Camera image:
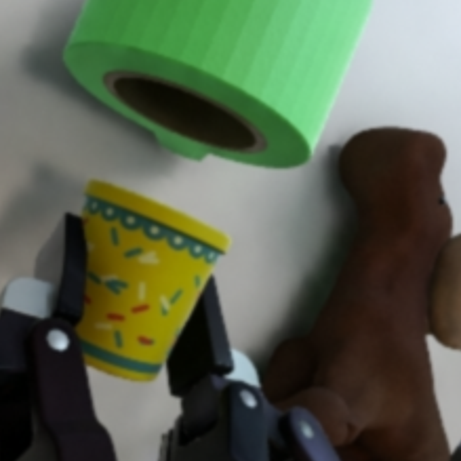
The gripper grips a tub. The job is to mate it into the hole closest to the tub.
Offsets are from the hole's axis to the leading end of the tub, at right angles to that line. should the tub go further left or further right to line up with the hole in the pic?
further left
